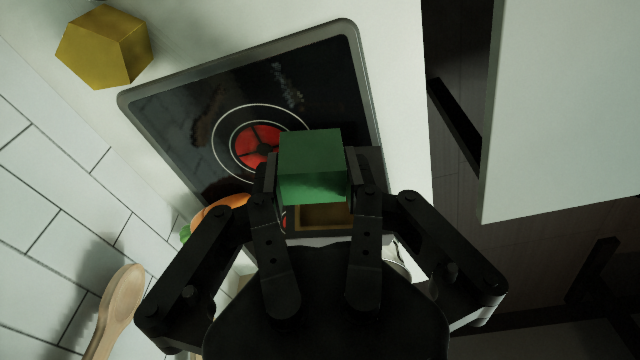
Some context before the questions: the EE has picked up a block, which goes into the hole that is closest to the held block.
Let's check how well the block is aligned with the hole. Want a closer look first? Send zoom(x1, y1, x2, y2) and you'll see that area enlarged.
zoom(260, 120, 410, 270)
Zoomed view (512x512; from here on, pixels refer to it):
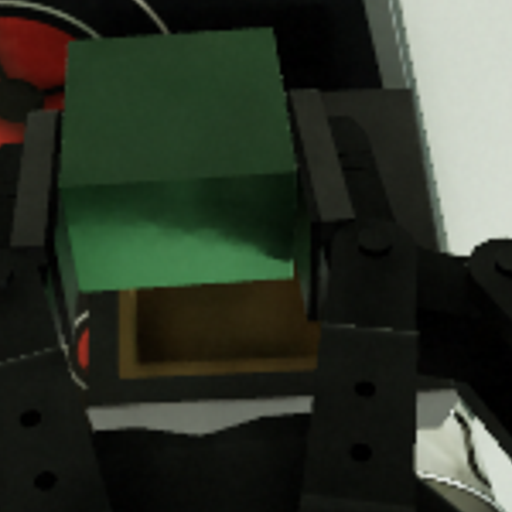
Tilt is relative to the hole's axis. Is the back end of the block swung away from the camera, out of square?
Yes
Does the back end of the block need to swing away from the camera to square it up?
No
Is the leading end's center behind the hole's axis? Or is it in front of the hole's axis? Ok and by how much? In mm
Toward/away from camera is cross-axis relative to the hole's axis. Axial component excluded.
0.2 mm in front
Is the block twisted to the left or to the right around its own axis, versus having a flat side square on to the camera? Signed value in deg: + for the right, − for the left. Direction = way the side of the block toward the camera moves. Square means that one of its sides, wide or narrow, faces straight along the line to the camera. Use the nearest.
-1
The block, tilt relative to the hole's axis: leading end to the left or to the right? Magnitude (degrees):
1° right
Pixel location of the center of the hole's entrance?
[226, 268]
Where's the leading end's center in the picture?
[182, 207]
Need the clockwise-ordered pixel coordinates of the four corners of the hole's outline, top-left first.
[130, 187], [313, 180], [331, 356], [132, 364]
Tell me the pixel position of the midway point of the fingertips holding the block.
[178, 160]
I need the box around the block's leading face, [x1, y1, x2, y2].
[79, 133, 293, 293]
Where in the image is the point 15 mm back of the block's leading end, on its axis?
[177, 148]
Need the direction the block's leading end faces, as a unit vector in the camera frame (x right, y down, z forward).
[0.04, 0.70, 0.72]
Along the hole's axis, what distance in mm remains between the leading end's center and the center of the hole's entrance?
27.5 mm
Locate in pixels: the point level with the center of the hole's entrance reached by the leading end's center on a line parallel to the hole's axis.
[186, 269]
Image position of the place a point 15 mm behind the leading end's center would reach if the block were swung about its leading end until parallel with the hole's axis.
[179, 166]
